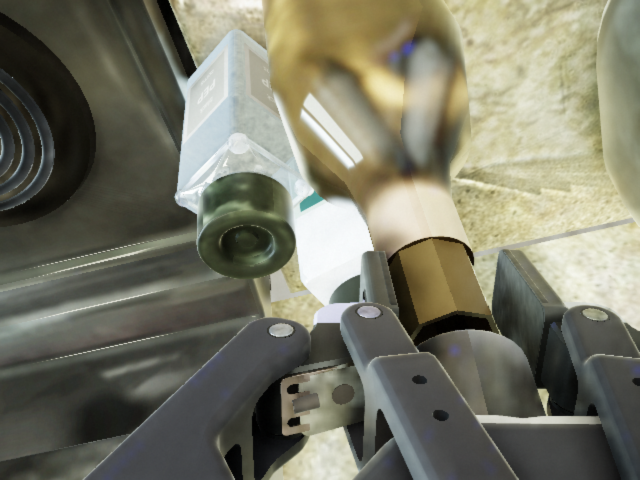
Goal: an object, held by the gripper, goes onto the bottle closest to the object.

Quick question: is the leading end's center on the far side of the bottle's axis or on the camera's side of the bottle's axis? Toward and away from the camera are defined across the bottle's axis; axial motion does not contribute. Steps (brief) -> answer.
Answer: Leading end at [460, 369], bottle at [451, 341]
Gap along the axis ≈ 10.8 mm
Pushed straight on, it lands at [449, 333]
Its miss has a component of 8.5 px towards the camera
Scale that way ≈ 2.19 px/mm
Offset = 8.5 / 2.19 = 3.9 mm
Answer: camera's side
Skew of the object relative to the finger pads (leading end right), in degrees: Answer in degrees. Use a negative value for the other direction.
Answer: 0
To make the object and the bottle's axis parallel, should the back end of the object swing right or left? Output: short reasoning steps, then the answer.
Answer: Leading end at [460, 369]
10 mm back along its center line: [468, 404]
If it were straight, that would be at [473, 406]
The difference has a component of 3.7 px left
At about 4.43 px/mm, that's 3.7 / 4.43 = 0.8 mm
Its back end leans asin(0.8 / 10) = 5° that way, so its leading end points right
Answer: right
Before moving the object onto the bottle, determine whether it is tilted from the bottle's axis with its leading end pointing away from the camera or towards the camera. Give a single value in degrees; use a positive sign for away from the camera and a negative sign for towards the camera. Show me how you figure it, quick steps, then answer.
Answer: Leading end at [460, 369]
10 mm back along its center line: [468, 404]
If it were straight, that would be at [473, 406]
The difference has a component of 2.7 px towards the camera
At about 2.1 px/mm, that's 2.7 / 2.1 = 1.3 mm
Its back end leans asin(1.3 / 10) = 7° that way, so its leading end points away from the camera
Answer: +7
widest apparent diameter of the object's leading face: 130 px
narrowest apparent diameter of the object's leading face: 80 px
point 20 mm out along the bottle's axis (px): [474, 411]
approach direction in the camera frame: [-0.11, -0.70, 0.71]
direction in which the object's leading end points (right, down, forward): [0.01, -0.63, 0.77]
